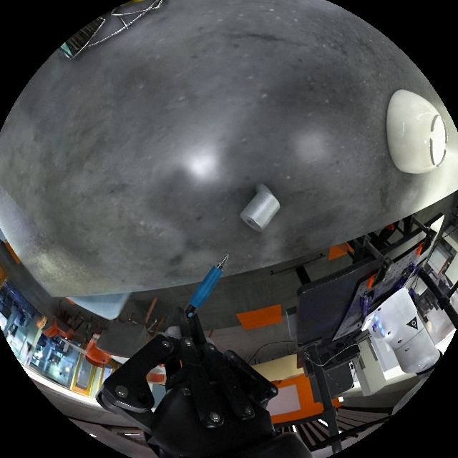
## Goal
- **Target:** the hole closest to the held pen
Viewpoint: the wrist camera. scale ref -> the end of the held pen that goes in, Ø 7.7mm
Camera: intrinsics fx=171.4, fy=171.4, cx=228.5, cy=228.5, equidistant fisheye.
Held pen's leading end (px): (227, 254)
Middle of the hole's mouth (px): (250, 222)
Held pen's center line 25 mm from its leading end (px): (212, 278)
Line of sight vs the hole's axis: 75°
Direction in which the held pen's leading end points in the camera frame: [0.55, -0.83, 0.15]
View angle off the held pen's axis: 89°
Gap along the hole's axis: 35 mm
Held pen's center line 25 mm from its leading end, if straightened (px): (209, 276)
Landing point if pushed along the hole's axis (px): (252, 223)
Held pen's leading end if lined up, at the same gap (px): (226, 253)
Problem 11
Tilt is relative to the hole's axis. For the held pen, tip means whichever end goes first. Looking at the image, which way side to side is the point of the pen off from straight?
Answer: Left
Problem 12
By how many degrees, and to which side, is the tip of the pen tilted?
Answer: 6° to the left
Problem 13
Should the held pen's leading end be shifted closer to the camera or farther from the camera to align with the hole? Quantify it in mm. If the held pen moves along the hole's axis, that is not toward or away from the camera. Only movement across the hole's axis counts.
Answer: Unclear from this view: probably between 8 mm closer and 7 mm farther. I'd look again from closer, or from another side.
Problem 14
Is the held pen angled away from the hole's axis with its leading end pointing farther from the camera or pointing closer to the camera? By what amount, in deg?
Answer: 1° closer
